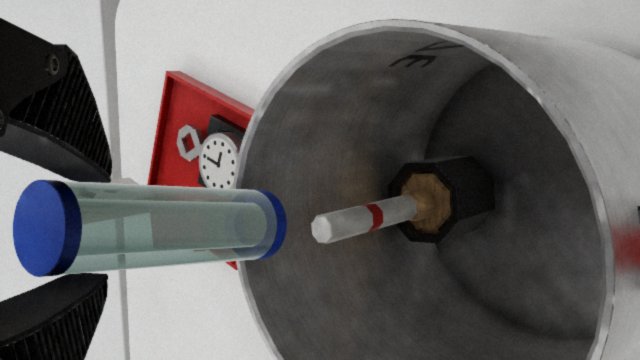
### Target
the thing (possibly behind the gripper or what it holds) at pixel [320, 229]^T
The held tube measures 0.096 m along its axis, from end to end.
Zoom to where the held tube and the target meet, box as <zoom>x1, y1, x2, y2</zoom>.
<zoom>140, 110, 390, 360</zoom>
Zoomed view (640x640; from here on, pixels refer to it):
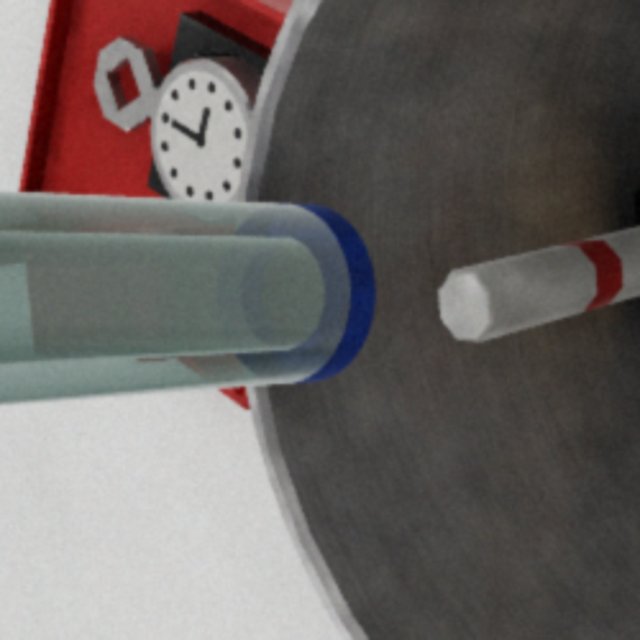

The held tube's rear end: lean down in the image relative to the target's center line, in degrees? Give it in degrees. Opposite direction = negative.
-7.8

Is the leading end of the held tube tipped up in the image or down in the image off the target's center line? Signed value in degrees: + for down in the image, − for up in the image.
7.8

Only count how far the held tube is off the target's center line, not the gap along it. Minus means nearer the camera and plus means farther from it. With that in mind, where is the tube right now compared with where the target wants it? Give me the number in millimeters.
+4.8 mm

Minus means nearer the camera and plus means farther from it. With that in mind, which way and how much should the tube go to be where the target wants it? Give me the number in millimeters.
-4.8 mm

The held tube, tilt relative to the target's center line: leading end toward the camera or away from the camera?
Away

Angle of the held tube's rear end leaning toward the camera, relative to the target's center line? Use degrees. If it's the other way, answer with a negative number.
6.2
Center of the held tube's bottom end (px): [308, 293]
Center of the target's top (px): [462, 307]
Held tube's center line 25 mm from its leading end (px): [193, 294]
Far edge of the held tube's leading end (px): [244, 308]
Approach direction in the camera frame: [0.65, -0.11, 0.75]
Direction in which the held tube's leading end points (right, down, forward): [0.60, 0.04, 0.80]
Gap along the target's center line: 29.2 mm
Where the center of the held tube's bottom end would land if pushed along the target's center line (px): [430, 264]
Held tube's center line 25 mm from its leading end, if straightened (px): [185, 321]
